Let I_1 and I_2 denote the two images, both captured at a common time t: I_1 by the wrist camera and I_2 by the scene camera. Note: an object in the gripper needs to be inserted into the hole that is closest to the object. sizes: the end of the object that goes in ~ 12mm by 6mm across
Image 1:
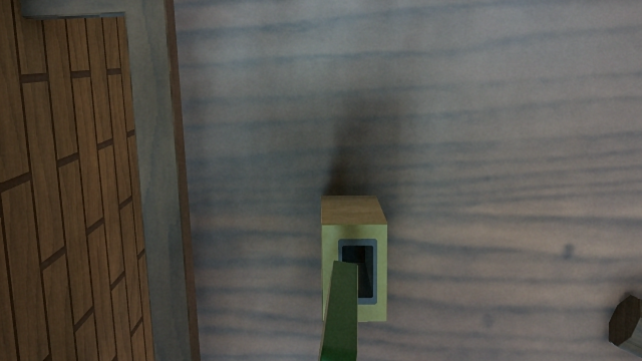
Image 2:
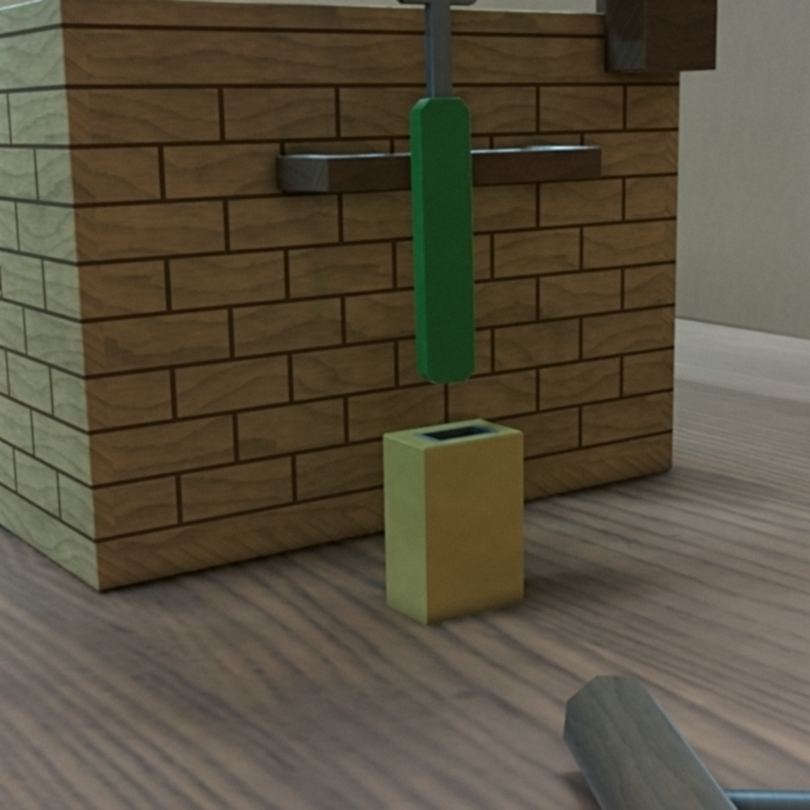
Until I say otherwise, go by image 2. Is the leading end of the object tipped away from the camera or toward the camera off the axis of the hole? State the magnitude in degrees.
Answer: toward, 3°
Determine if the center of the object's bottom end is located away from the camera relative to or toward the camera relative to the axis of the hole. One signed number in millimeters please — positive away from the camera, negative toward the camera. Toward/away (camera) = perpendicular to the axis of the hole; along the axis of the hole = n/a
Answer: 3.9
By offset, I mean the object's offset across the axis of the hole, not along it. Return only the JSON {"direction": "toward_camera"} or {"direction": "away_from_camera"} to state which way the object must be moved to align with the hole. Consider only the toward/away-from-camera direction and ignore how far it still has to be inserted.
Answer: {"direction": "toward_camera"}
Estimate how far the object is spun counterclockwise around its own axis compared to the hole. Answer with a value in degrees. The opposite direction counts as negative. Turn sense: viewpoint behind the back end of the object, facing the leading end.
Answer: -10
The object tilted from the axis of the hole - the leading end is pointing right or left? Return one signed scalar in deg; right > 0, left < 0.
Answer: 1
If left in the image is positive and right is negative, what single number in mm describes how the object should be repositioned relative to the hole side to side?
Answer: -2.2 mm
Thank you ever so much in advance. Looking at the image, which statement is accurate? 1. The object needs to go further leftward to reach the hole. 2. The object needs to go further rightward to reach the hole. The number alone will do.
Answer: 2
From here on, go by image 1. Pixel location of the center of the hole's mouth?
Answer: x=357, y=271
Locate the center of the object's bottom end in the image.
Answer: x=341, y=283
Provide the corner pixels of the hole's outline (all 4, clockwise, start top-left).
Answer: x=342, y=245, x=373, y=245, x=373, y=298, x=342, y=298
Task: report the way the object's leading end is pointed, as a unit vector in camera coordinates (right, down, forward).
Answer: [0.05, -0.14, 0.99]
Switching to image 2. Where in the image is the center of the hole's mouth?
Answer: x=456, y=433
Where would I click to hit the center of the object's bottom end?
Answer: x=446, y=381
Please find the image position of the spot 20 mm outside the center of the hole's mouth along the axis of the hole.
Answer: x=455, y=344
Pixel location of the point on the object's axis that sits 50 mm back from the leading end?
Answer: x=441, y=154
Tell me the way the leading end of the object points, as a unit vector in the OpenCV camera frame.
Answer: [0.03, 0.99, 0.15]
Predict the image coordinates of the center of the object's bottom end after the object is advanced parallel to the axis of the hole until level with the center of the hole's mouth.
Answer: x=447, y=429
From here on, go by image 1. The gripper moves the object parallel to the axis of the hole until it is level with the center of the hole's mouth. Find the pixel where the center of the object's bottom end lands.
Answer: x=340, y=270
